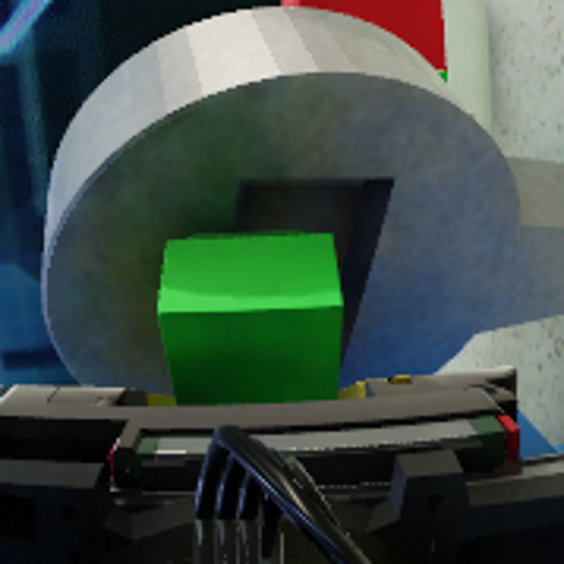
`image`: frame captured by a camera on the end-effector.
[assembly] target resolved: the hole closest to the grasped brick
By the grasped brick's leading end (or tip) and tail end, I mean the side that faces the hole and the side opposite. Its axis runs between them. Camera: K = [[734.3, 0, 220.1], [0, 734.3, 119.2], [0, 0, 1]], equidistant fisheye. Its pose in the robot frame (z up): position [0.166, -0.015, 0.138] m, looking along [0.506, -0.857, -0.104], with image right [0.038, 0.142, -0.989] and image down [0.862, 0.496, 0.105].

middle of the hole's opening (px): [295, 298]
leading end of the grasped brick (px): [256, 329]
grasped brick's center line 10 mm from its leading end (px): [256, 364]
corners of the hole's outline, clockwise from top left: [239, 179], [395, 177], [335, 385], [210, 394]
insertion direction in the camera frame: [-0.14, -0.50, 0.86]
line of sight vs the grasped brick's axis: 48 degrees
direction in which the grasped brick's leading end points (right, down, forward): [0.02, -0.53, 0.85]
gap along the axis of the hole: 3.0 mm
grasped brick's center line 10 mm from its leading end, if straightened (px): [264, 362]
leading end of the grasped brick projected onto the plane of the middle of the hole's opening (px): [253, 320]
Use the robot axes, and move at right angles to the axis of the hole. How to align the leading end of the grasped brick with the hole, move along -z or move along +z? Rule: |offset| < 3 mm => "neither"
-z
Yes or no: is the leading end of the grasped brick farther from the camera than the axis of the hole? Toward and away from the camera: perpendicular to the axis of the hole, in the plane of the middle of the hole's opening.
yes
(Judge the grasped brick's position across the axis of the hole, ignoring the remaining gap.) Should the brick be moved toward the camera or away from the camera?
toward the camera
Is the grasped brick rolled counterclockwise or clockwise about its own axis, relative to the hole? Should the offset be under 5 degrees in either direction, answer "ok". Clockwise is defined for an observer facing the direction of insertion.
counterclockwise
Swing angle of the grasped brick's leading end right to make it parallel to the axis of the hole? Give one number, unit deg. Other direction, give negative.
-10
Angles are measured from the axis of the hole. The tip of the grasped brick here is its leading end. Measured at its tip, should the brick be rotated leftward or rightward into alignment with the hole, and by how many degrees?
Leftward, 10°
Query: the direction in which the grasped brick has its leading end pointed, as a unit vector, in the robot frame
[-0.03, -0.99, -0.17]
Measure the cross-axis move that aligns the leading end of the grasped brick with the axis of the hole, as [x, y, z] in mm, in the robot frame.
[-5.2, 0.0, -9.4]
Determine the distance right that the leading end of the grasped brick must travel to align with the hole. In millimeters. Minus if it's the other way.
10.2
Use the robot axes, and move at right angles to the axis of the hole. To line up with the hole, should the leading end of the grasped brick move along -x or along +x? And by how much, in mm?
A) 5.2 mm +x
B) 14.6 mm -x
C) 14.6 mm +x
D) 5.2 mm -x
D
